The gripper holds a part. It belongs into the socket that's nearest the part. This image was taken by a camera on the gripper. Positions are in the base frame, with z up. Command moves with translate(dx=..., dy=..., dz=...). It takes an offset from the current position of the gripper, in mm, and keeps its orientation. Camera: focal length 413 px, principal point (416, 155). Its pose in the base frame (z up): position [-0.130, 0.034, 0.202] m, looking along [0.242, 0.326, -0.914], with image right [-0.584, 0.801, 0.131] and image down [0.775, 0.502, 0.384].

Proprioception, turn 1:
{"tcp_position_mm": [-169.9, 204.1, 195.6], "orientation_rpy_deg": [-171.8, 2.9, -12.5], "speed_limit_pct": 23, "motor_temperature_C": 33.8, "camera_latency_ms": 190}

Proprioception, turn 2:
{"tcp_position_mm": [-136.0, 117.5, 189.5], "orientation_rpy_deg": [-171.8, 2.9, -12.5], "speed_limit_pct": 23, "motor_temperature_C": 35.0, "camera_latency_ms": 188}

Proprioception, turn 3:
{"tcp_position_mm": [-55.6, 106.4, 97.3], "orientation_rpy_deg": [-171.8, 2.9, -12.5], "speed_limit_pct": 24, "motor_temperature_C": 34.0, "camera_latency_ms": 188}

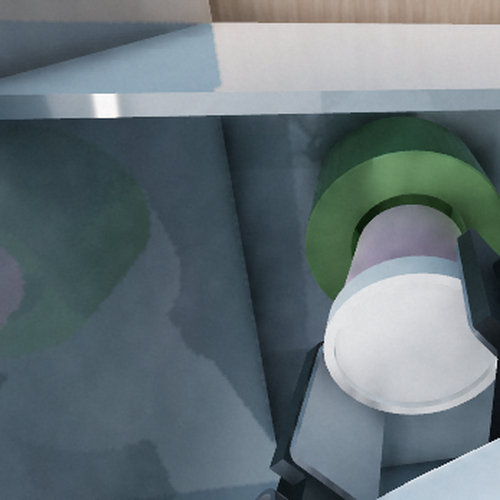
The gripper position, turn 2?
[-136.0, 117.5, 189.5]
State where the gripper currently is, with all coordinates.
[-55.6, 106.4, 97.3]
